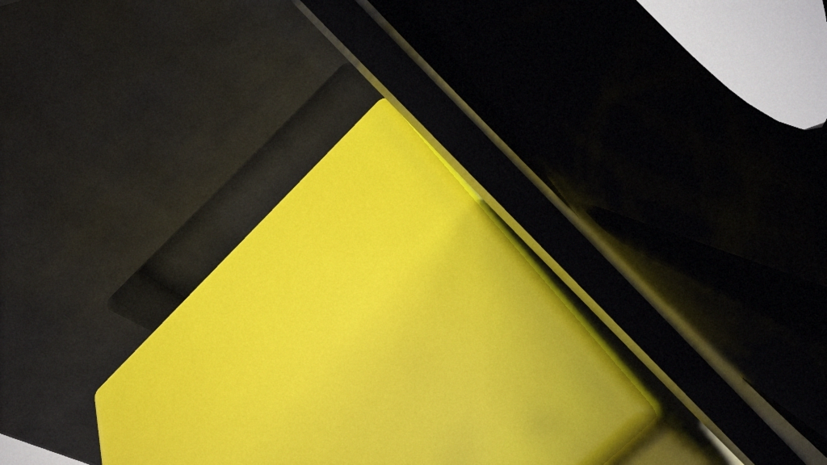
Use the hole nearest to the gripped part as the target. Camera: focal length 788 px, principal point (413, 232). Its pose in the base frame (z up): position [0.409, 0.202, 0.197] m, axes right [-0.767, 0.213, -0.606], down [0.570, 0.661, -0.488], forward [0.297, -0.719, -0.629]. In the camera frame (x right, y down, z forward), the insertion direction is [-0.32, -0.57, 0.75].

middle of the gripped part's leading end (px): (366, 331)

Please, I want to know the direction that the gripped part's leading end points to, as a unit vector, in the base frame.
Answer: [0.21, -0.98, 0.02]

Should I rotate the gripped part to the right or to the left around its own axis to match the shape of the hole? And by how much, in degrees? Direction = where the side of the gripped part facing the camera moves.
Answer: left, 1°
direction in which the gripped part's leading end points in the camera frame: [-0.38, -0.54, 0.75]
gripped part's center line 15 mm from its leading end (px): (408, 411)

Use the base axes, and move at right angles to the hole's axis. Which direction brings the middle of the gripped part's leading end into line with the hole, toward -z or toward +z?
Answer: -z

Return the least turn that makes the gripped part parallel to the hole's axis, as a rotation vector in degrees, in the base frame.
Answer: [1, 0, -4]

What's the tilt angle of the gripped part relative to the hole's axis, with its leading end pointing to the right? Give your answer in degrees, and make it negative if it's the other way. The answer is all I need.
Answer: -4

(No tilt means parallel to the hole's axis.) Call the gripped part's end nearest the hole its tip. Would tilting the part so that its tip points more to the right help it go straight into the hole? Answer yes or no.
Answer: yes
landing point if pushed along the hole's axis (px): (324, 232)
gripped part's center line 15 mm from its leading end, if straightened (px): (401, 415)
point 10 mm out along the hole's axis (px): (357, 310)
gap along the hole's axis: 23 mm
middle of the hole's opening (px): (340, 270)

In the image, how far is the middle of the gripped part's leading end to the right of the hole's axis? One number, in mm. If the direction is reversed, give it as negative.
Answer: 0

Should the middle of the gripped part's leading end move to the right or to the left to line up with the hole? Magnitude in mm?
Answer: 0 mm

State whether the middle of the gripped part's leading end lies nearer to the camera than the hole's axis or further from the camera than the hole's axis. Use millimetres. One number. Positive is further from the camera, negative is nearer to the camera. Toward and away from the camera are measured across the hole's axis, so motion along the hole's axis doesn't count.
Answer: -8

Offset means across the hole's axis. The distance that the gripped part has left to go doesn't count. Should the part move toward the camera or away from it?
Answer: away

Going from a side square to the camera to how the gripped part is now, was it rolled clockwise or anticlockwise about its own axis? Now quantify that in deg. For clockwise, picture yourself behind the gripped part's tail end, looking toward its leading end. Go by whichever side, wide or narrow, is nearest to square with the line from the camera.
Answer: anticlockwise, 21°
